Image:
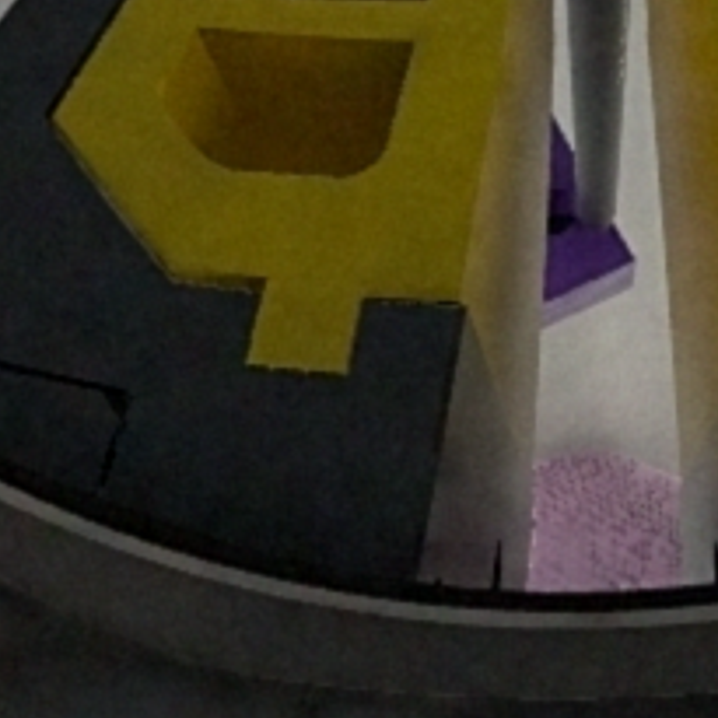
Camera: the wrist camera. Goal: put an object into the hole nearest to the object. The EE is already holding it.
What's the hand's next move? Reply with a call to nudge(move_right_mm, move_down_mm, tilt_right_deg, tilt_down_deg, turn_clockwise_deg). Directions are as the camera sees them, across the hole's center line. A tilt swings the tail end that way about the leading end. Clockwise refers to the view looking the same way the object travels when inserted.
nudge(-8.4, -1.9, -1, 1, 0)
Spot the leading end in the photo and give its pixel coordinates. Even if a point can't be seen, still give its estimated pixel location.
[597, 214]
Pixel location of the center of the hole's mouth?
[553, 210]
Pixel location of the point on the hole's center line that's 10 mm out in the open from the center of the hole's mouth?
[550, 200]
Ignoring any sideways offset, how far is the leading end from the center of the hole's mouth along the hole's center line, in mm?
Hard to tell from nearly end-on: about 0 to 8 mm. A side view would help.
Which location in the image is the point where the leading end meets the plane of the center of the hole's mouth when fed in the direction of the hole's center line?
[597, 217]
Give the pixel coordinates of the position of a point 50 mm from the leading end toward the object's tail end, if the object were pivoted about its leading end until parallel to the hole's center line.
[594, 152]
